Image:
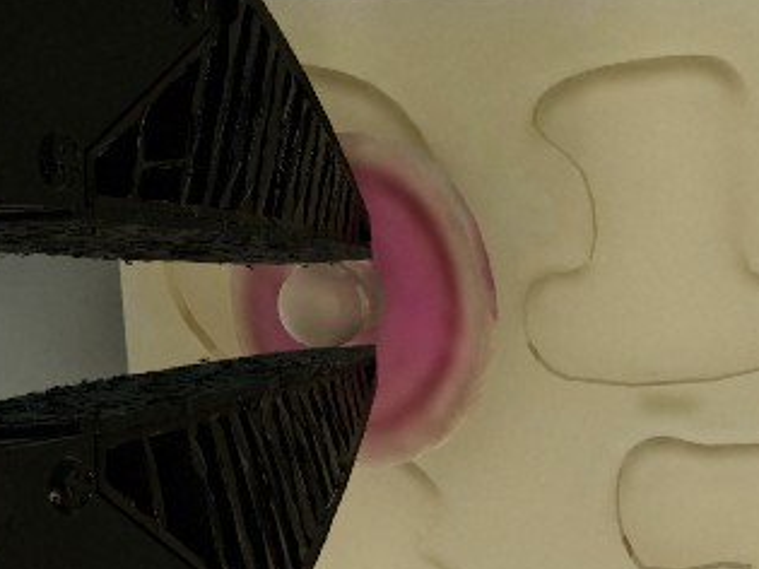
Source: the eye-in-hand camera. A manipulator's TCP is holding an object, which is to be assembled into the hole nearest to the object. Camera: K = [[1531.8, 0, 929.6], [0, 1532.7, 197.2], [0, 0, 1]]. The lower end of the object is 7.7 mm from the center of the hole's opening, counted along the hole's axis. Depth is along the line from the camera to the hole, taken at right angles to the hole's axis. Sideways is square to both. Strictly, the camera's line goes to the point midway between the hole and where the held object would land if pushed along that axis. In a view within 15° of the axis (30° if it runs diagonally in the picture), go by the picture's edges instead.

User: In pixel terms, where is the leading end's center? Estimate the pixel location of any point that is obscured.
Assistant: [364, 298]

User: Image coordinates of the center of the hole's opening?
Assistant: [304, 229]

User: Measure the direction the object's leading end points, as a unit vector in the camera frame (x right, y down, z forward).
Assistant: [0.28, -0.10, 0.95]

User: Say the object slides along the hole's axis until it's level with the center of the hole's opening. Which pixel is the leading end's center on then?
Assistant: [382, 290]

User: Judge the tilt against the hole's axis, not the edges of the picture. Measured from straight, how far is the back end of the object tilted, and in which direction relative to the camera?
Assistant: 18°, away from the camera

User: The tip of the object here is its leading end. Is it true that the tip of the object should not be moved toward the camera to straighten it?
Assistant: Yes

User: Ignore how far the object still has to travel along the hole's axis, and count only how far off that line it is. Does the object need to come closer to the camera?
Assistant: No.

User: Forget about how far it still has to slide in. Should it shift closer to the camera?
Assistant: No

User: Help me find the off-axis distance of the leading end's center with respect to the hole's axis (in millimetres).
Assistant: 13.5 mm
